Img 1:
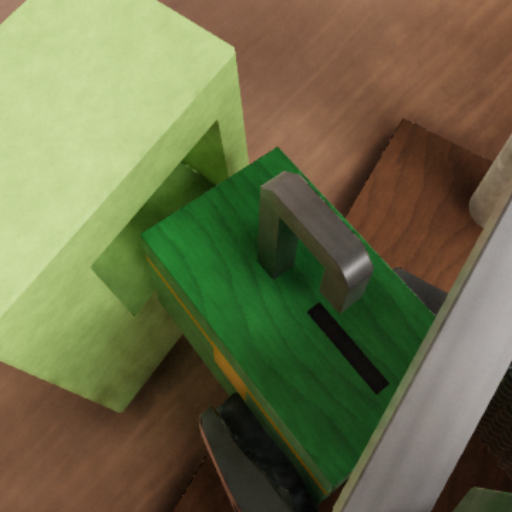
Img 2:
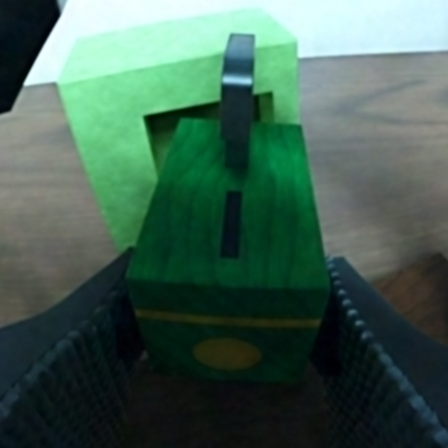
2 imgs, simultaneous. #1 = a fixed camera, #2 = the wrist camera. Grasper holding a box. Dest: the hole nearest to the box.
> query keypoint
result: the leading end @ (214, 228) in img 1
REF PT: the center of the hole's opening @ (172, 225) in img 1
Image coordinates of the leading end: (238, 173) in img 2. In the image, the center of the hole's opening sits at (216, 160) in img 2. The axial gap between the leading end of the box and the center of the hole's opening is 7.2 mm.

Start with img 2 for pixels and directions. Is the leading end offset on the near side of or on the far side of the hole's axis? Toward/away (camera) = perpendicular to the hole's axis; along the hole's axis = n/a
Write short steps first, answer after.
Img 2: leading end at (238, 173), hole at (216, 160)
Img 1: leading end at (214, 228), hole at (172, 225)
Let g be the gap along the axis, d the offset away from img 2's camera, and s the offset to the right in img 2
s ≈ 4.6 mm
In img 2 it looks 5.6 mm out along the axis: 0.59 g + 0.81 d - 0.03 s = 5.6
In img 1 it looks 7.4 mm out along the axis: 0.94 g + 0.33 d + 0.01 s = 7.4
Solving: g = 7.2 mm, d = 1.9 mm
Final answer: Far side
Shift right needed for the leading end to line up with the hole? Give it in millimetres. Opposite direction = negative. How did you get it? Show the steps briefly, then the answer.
Leading end at (238, 173), hole at (216, 160)
Gap along the axis ≈ 7.2 mm
Pushed straight in, it lands at (233, 159)
Its miss has a component of 15.5 px right
Scale that way ≈ 3.38 px/mm
Offset = 15.5 / 3.38 = 4.6 mm
Final answer: -4.6
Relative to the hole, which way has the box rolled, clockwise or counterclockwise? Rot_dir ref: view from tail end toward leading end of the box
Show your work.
Across its leading end, its midline runs from (182, 170) to (295, 176)
Matched to the hole, that would run from (183, 176) to (295, 170)
So it's rolled about 7° clockwise
Final answer: Clockwise
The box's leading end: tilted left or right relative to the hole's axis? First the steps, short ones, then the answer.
Leading end at (238, 173)
50 mm back along its center line: (227, 324)
If it were straight, that would be at (299, 321)
The difference has a component of 67.5 px left
At about 5.22 px/mm, that's 67.5 / 5.22 = 12.9 mm
Its tail end leans asin(12.9 / 50) = 15° that way, so its leading end points right
Final answer: Right
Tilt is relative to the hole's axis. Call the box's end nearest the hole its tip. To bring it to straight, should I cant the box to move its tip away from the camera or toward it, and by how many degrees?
Tip toward the camera, 6°
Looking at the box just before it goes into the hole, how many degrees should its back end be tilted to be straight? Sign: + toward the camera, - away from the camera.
-6°
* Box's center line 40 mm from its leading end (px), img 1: (338, 378)
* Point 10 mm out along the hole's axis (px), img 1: (210, 251)
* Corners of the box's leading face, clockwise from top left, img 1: (139, 233), (277, 145), (271, 223), (158, 301)
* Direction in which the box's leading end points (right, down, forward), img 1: [-0.63, -0.69, 0.36]
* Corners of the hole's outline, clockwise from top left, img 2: (142, 115), (273, 90), (277, 195), (169, 219)
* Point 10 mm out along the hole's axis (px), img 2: (223, 180)
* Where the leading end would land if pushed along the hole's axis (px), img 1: (188, 209)
